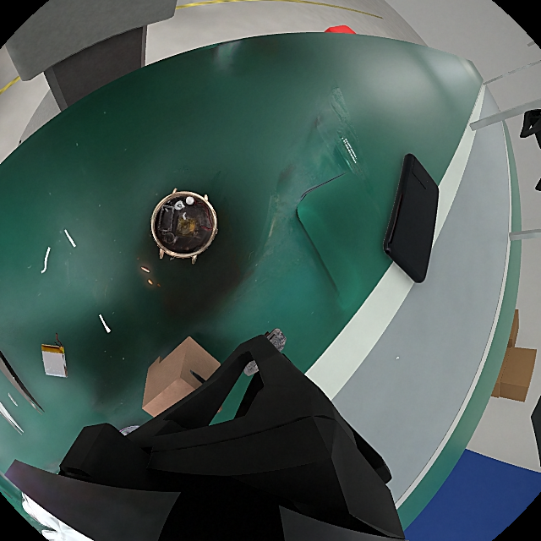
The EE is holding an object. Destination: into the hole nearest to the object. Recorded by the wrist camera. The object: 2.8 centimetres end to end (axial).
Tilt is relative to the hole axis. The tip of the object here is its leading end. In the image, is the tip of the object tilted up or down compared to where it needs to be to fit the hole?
down

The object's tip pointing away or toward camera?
toward

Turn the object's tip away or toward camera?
away

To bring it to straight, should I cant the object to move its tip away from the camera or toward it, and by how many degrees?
Tip away from the camera, 11°

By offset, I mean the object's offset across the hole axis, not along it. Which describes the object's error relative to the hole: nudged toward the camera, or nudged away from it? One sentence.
It's nudged away from the camera.

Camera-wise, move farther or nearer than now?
Nearer

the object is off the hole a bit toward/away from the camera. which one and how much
away, 9.7 mm

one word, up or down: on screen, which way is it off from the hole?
down

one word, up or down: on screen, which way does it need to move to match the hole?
up
